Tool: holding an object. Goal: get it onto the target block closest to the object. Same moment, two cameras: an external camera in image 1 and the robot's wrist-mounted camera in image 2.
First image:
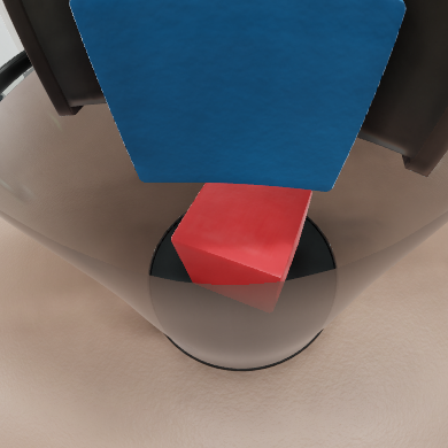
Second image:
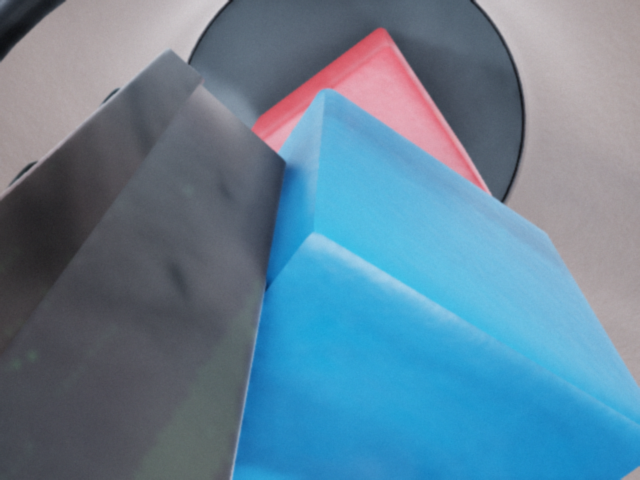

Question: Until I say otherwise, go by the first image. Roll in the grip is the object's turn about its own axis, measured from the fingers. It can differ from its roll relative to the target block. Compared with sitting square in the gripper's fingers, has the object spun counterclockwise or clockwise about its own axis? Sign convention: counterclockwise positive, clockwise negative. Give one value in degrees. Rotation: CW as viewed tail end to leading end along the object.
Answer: 10.6

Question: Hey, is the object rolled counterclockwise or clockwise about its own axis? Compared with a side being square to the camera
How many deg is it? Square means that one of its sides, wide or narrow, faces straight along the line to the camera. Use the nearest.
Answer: 1.4 degrees clockwise

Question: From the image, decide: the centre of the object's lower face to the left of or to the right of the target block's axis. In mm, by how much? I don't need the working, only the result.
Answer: 0 mm

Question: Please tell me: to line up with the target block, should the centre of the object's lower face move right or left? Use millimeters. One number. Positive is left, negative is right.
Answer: 0

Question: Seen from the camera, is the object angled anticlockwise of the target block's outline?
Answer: Yes

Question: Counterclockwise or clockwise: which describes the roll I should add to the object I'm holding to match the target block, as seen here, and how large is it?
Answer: Clockwise, 19.6°.

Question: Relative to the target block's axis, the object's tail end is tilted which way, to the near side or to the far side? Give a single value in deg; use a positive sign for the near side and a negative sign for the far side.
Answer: 4.2

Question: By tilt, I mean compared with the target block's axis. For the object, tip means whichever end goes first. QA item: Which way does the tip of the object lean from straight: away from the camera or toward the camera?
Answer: The tip leans 4.2° away from the camera.

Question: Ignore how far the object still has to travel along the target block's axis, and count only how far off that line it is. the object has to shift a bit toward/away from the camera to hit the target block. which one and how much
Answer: away, 1 mm

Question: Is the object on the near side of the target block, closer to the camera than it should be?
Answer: Yes

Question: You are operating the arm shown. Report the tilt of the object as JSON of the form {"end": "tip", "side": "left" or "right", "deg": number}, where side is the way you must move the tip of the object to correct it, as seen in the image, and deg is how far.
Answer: {"end": "tip", "side": "right", "deg": 3.9}

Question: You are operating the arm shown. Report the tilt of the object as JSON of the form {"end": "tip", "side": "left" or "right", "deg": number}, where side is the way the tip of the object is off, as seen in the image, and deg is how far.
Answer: {"end": "tip", "side": "left", "deg": 3.9}
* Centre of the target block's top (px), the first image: (245, 210)
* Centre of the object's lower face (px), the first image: (238, 126)
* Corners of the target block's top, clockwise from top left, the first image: (217, 162), (313, 187), (282, 279), (167, 238)
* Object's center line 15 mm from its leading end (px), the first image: (239, 64)
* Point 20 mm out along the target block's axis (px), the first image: (242, 160)
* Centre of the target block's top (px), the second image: (363, 185)
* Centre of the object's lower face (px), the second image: (360, 261)
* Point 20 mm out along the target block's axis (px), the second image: (364, 228)
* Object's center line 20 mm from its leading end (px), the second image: (365, 361)
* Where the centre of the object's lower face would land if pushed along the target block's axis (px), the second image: (359, 186)
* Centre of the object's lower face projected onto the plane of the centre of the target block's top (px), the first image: (244, 212)
